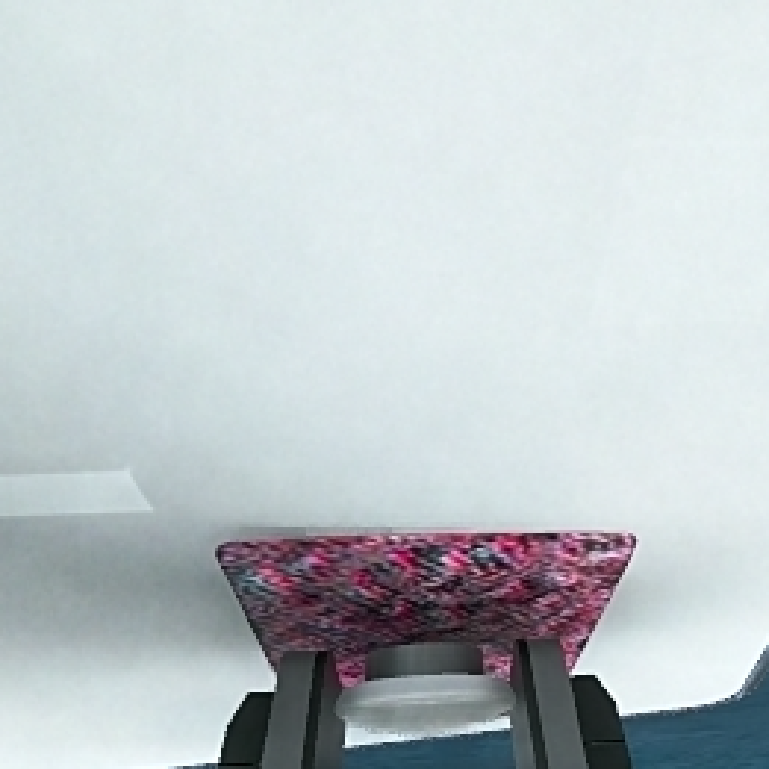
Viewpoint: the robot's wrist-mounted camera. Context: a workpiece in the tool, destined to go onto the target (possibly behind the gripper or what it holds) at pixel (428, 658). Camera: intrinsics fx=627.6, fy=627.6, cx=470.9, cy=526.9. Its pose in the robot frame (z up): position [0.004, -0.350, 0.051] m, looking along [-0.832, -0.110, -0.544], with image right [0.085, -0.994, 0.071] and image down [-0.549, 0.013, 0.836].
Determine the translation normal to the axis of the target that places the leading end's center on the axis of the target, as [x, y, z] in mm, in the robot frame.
[-12.2, -1.1, 0.0]
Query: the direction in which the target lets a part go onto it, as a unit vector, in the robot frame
[0.00, 0.00, -1.00]
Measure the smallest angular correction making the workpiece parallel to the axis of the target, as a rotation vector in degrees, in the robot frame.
[0, 12, 0]
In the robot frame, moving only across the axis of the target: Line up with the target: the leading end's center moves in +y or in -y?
-y
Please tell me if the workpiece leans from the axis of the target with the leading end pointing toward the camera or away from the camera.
toward
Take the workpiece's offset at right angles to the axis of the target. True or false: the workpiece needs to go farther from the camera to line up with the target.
True
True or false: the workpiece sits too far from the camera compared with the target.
False
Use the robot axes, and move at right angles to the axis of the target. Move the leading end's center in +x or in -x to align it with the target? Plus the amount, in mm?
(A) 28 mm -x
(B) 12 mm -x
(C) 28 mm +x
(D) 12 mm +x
B
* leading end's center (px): (424, 654)
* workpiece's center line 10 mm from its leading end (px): (426, 718)
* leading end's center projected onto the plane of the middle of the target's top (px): (424, 631)
